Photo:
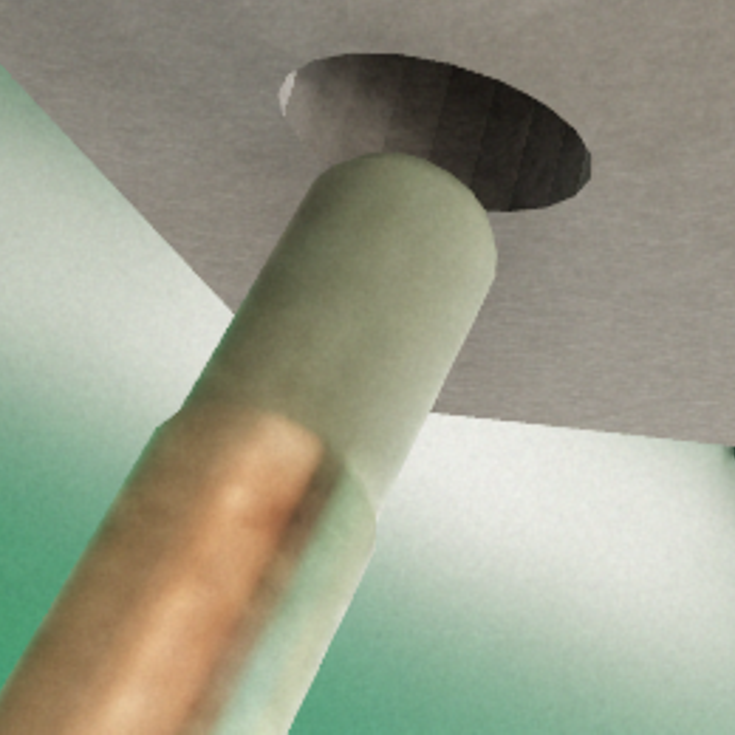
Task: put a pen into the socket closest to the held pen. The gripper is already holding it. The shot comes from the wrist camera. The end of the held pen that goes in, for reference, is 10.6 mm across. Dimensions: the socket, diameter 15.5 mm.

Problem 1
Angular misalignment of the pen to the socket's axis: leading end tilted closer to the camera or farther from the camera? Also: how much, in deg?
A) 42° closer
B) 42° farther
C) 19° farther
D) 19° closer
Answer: C

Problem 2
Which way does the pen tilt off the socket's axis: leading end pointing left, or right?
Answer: right

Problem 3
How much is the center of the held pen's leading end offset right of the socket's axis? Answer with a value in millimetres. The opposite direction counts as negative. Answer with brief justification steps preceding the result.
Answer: Leading end at (409, 218), socket at (433, 136)
Gap along the axis ≈ 4.5 mm
Pushed straight in, it lands at (431, 137)
Its miss has a component of 1.8 px left
Scale that way ≈ 20.62 px/mm
Offset = 1.8 / 20.62 = 0.1 mm
Final answer: -0.1

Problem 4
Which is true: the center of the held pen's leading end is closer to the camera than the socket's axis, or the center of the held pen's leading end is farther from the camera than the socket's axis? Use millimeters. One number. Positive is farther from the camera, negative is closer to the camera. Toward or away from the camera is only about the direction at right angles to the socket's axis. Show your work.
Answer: Leading end at (409, 218), socket at (433, 136)
Gap along the axis ≈ 4.5 mm
Pushed straight in, it lands at (431, 137)
Its miss has a component of 1.9 px farther from the camera
Scale that way ≈ 8.9 px/mm
Offset = 1.9 / 8.9 = 0.2 mm
Final answer: 0.2
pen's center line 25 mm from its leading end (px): (194, 618)
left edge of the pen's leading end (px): (315, 180)
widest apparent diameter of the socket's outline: 321 px
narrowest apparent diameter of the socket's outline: 138 px
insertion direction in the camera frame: [0.28, -0.85, 0.44]
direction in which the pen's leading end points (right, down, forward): [0.41, -0.60, 0.68]
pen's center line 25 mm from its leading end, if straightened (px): (271, 729)
